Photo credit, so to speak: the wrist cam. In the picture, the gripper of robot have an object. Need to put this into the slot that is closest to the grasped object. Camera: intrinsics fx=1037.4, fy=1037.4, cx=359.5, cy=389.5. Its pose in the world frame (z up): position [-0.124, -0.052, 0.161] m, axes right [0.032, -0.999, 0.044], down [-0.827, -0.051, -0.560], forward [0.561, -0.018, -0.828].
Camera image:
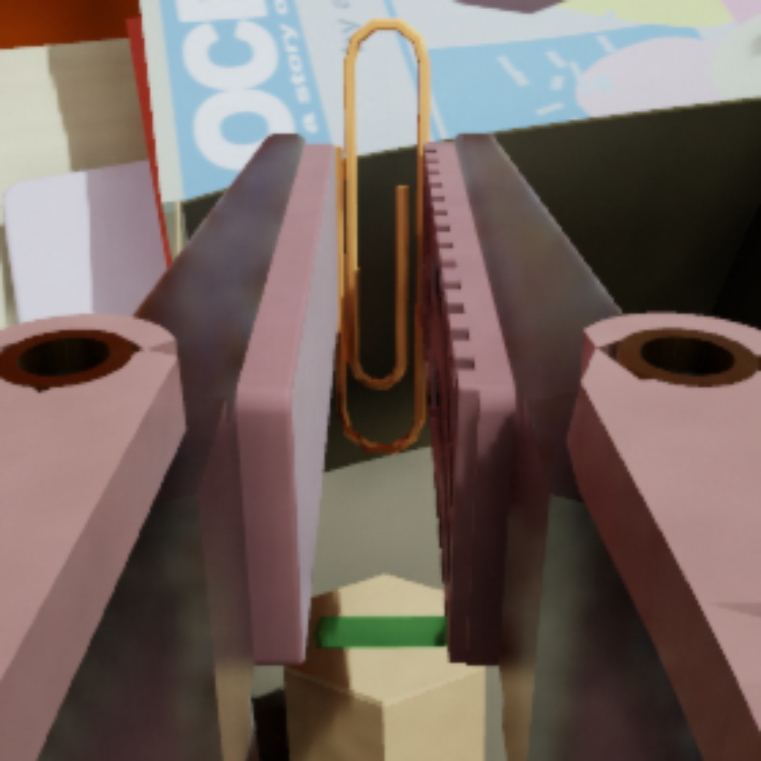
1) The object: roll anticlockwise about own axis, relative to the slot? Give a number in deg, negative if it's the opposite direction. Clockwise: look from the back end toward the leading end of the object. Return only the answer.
-11
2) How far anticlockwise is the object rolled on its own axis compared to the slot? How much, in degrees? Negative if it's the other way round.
-11
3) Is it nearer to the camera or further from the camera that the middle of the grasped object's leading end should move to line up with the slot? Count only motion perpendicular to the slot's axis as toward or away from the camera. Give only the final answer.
Nearer
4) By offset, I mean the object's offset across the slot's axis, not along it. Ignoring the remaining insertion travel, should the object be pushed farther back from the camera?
No.
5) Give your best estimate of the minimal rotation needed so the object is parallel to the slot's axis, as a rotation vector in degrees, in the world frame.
[-1, -1, 1]
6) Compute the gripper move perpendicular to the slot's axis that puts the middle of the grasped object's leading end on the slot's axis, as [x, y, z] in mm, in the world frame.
[-2.7, 0.2, 1.8]
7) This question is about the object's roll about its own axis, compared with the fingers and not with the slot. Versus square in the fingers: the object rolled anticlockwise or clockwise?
Clockwise
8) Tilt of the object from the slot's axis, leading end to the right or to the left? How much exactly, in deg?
1° left
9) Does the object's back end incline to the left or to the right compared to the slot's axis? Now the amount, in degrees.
1° right
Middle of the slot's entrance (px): (384, 631)
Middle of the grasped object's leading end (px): (380, 453)
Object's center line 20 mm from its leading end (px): (380, 283)
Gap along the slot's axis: 22.0 mm
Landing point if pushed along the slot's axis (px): (385, 616)
